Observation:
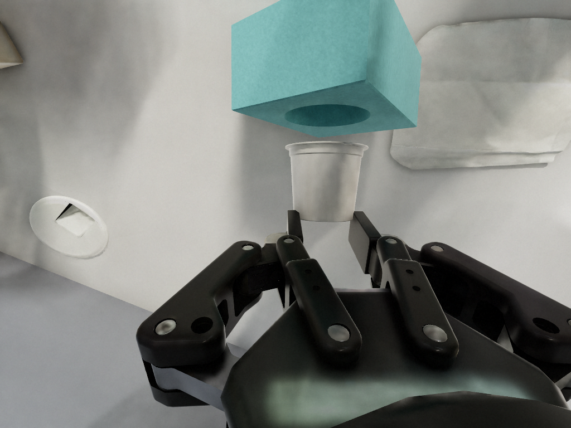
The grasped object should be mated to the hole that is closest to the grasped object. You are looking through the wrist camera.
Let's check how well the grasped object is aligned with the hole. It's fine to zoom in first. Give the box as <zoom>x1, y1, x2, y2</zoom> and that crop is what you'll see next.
<zoom>240, 70, 450, 280</zoom>
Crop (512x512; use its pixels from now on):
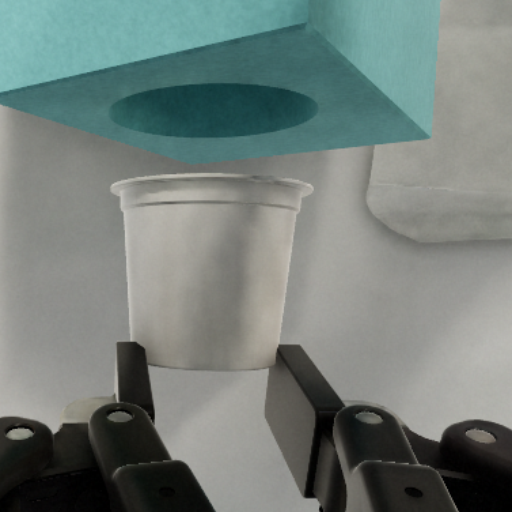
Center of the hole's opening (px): (210, 114)
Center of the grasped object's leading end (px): (209, 189)
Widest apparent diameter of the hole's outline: 211 px
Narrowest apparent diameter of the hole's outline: 54 px
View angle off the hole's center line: 76°
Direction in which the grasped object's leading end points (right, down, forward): [0.02, -0.99, -0.11]
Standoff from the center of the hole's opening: 19.9 mm
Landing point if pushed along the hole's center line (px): (212, 107)

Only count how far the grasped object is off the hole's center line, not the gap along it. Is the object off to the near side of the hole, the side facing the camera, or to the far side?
near

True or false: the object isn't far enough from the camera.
True

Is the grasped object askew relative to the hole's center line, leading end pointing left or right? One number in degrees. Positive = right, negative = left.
0
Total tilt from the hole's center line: 0°
